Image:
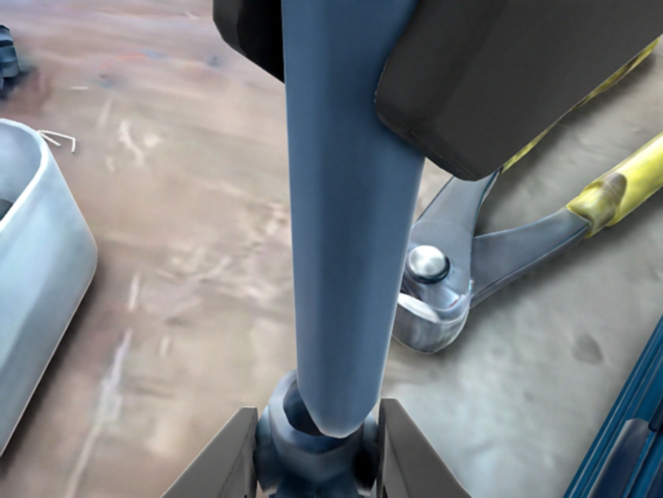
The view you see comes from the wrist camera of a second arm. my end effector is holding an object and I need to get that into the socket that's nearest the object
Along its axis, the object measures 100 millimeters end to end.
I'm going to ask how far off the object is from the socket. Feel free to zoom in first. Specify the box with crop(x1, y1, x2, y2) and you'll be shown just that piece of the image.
crop(170, 118, 550, 498)
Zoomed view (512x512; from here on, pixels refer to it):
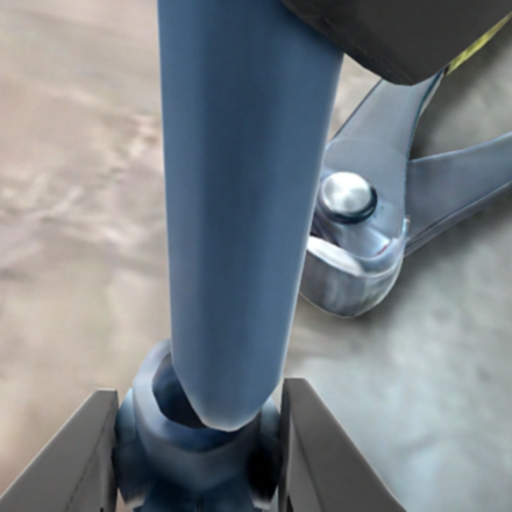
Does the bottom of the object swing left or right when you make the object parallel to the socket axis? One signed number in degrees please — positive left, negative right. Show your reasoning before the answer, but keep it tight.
Bottom at (225, 398)
30 mm back along its center line: (239, 213)
If it were straight, that would be at (238, 216)
The difference has a component of 1.1 px right
At about 14.04 px/mm, that's 1.1 / 14.04 = 0.1 mm
Its top leans asin(0.1 / 30) = 0° that way
Answer: 0
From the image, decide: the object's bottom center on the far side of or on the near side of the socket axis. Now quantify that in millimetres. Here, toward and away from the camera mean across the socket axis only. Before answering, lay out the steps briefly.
Bottom at (225, 398), socket at (198, 384)
Gap along the axis ≈ 11.7 mm
Pushed straight in, it lands at (222, 444)
Its miss has a component of 58.4 px to the near side
Scale that way ≈ 8.48 px/mm
Offset = 58.4 / 8.48 = 6.9 mm
Answer: 6.9 mm to the near side
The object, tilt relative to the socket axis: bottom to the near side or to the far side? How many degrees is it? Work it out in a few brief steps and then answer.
Bottom at (225, 398)
30 mm back along its center line: (239, 213)
If it were straight, that would be at (238, 216)
The difference has a component of 3.7 px to the far side
At about 11.24 px/mm, that's 3.7 / 11.24 = 0.3 mm
Its top leans asin(0.3 / 30) = 1° that way, so its bottom points to the near side
Answer: 1 deg to the near side
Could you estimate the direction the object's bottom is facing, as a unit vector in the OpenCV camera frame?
[-0.02, 0.64, 0.77]
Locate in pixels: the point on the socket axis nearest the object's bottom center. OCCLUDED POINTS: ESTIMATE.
(198, 335)
